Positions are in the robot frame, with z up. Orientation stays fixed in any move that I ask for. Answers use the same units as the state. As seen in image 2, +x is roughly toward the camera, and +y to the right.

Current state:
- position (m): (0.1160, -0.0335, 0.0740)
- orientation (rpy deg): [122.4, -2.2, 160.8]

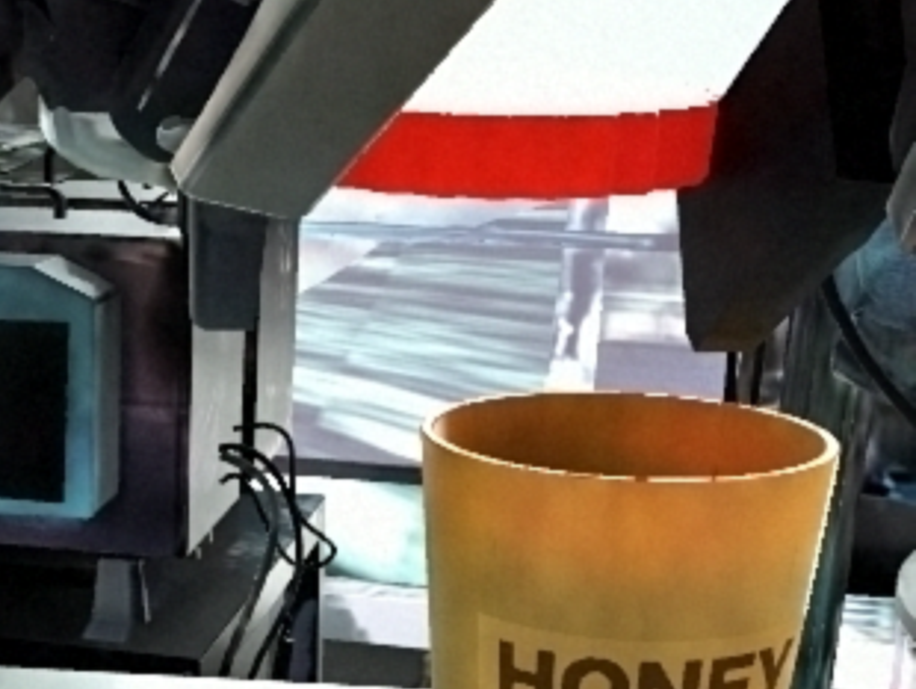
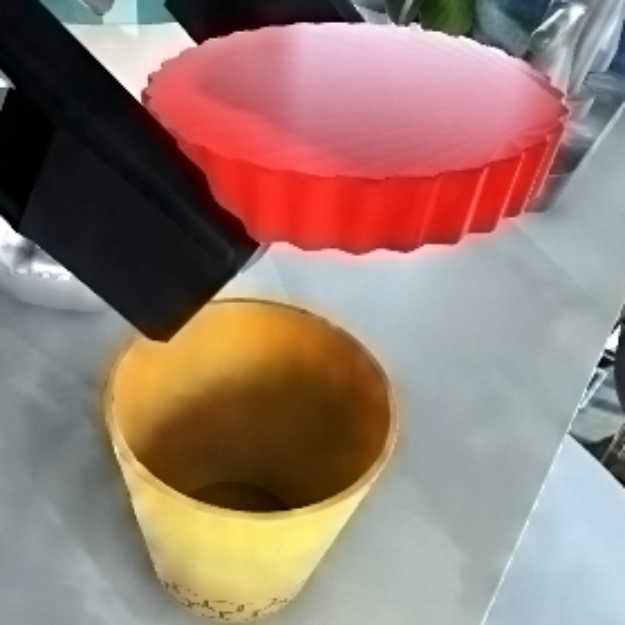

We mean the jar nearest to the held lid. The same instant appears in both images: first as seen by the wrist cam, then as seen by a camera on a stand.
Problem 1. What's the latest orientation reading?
[122.4, -2.2, 160.8]
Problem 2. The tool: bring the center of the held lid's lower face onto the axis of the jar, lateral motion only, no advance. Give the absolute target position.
(0.1341, -0.0402, 0.0740)
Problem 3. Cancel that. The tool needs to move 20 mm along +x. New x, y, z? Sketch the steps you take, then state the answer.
Now at (0.1160, -0.0335, 0.0740)
Move by (0.0200, 0.0000, 0.0000)
x: 0.1160 + 0.0200 = 0.1360
y: -0.0335 + 0.0000 = -0.0335
z: 0.0740 + 0.0000 = 0.0740
Answer: (0.1360, -0.0335, 0.0740)
